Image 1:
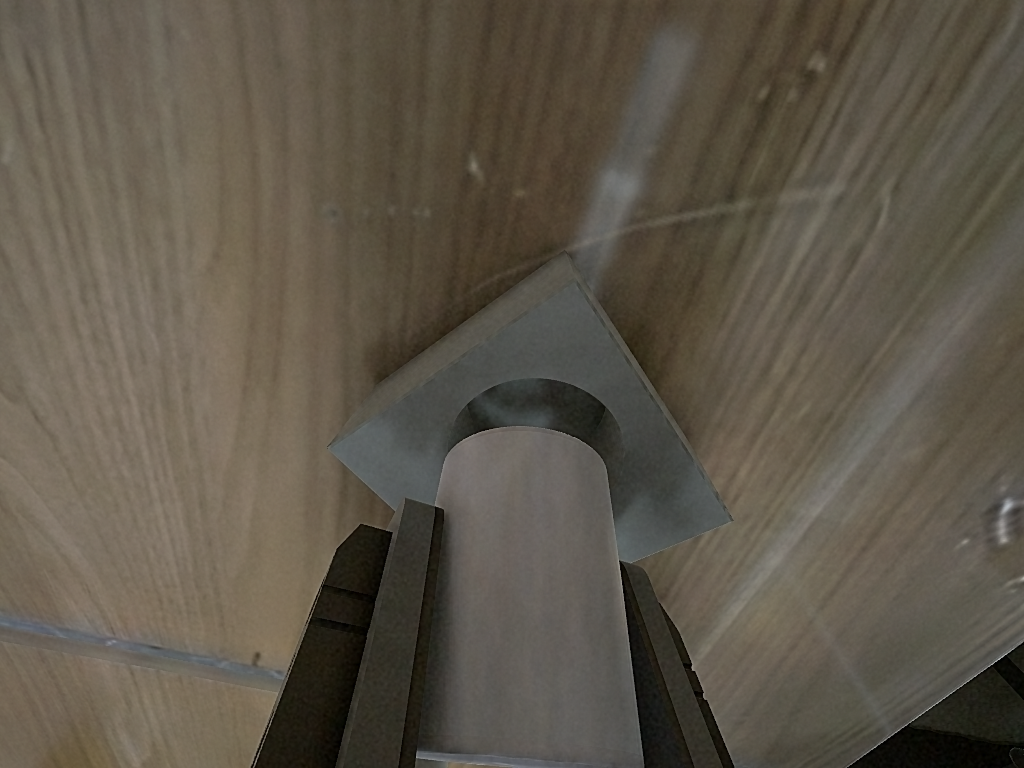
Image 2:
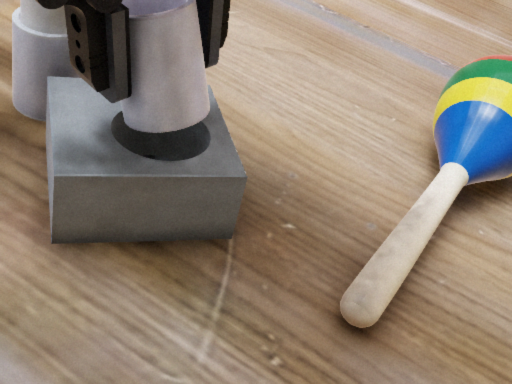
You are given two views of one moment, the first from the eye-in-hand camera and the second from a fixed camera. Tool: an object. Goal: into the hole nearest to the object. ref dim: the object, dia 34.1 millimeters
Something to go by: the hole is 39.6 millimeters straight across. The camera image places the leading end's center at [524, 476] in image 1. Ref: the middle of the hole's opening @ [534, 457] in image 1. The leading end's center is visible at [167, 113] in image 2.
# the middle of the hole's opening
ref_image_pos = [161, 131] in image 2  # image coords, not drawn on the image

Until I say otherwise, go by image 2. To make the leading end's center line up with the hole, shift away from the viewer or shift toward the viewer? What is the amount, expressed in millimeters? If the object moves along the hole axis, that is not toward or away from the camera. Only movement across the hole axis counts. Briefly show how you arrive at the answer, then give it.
Image 2: leading end at [167, 113], hole at [161, 131]
Image 1: leading end at [524, 476], hole at [534, 457]
Let g be the gap along the axis, d the offset away from image 2's camera, and s the offset to the right in image 2
s ≈ 1.2 mm
In image 2 it looks 7.1 mm out along the axis: 0.84 g + 0.55 d = 7.1
In image 1 it looks -2.2 mm across the axis (right is positive): -0.93 d - 0.37 s = -2.2
Solving: g = 7.2 mm, d = 1.9 mm
So: 1.9 mm toward
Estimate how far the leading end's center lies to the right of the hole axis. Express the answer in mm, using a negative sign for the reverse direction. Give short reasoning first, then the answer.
Leading end at [167, 113], hole at [161, 131]
Gap along the axis ≈ 7.2 mm
Pushed straight in, it lands at [165, 129]
Its miss has a component of 3.2 px to the right
Scale that way ≈ 2.53 px/mm
Offset = 3.2 / 2.53 = 1.3 mm
So: 1.3
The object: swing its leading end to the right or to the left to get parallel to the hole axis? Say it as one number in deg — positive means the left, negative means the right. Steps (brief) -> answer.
Leading end at [167, 113]
30 mm back along its center line: [154, 40]
If it were straight, that would be at [178, 44]
The difference has a component of 23.9 px to the left
At about 2.75 px/mm, that's 23.9 / 2.75 = 8.7 mm
Its rear end leans asin(8.7 / 30) = 17° that way, so its leading end points to the right
So: 17
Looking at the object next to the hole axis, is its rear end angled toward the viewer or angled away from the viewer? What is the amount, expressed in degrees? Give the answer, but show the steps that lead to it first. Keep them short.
If it were straight, the object would be seen about 58° from end-on
It's seen about 66° from end-on
Its rear end leans 66 - 58 = 8° away from the viewer, so its leading end points toward the viewer
So: 8° away
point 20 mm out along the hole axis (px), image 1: [533, 524]
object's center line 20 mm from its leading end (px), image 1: [520, 576]
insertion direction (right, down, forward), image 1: [0.06, -0.45, 0.89]
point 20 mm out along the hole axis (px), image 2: [168, 87]
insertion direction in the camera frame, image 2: [-0.21, 0.77, 0.60]
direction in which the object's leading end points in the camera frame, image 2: [0.09, 0.85, 0.52]
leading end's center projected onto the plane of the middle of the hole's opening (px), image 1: [525, 455]
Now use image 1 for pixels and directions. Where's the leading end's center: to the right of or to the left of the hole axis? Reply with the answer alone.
left
